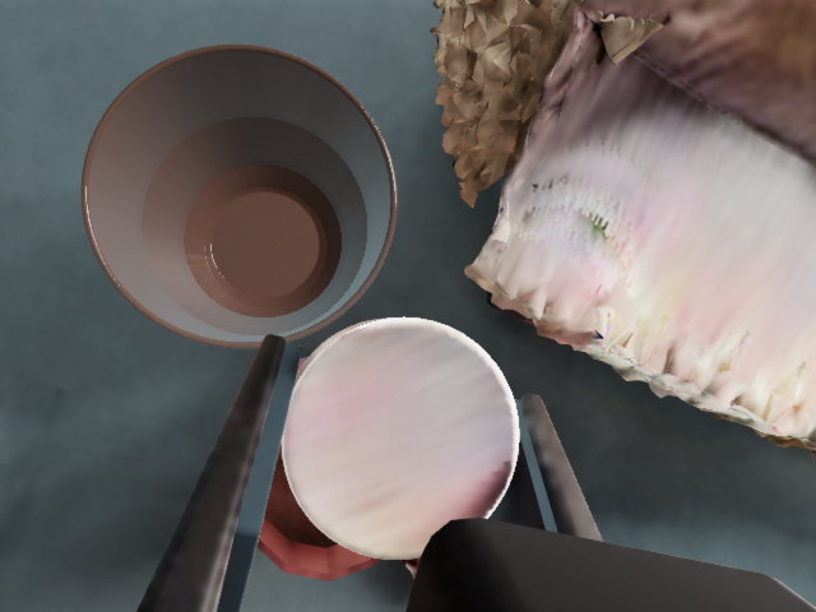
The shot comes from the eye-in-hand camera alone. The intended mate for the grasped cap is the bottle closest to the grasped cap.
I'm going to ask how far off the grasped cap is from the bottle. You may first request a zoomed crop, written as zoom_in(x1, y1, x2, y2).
zoom_in(130, 112, 630, 612)
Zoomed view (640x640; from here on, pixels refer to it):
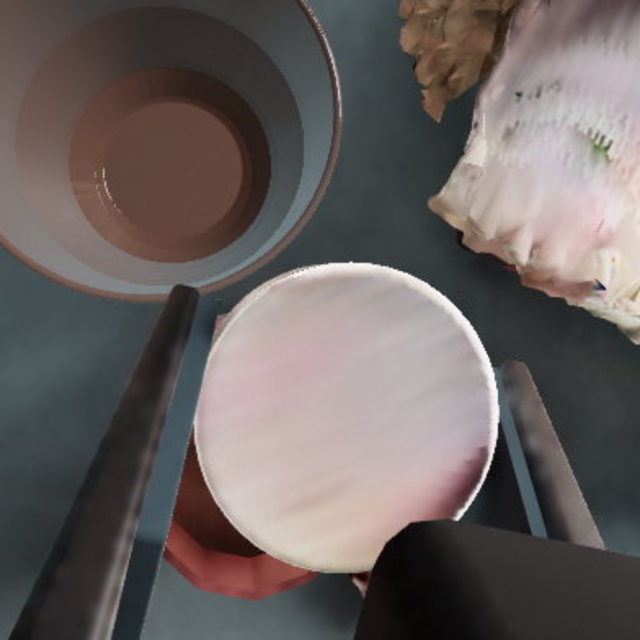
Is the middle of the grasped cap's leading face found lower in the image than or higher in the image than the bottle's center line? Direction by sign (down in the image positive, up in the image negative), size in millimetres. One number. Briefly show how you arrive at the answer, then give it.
Leading end at (332, 396), bottle at (255, 487)
Gap along the axis ≈ 6.3 mm
Pushed straight on, it lands at (326, 390)
Its miss has a component of 94.7 px up in the image
Scale that way ≈ 6.27 px/mm
Offset = 94.7 / 6.27 = 15.1 mm
=> -15.1
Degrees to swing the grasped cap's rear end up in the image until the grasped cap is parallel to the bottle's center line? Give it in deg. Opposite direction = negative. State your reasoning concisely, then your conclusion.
Leading end at (332, 396)
10 mm back along its center line: (342, 407)
If it were straight, that would be at (342, 406)
The difference has a component of 0.8 px down in the image
At about 7.08 px/mm, that's 0.8 / 7.08 = 0.1 mm
Its rear end leans asin(0.1 / 10) = 1° that way, so its leading end points up in the image
=> 1
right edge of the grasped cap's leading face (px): (459, 392)
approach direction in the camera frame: [-0.17, 0.04, 0.98]
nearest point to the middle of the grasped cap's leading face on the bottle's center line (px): (257, 498)
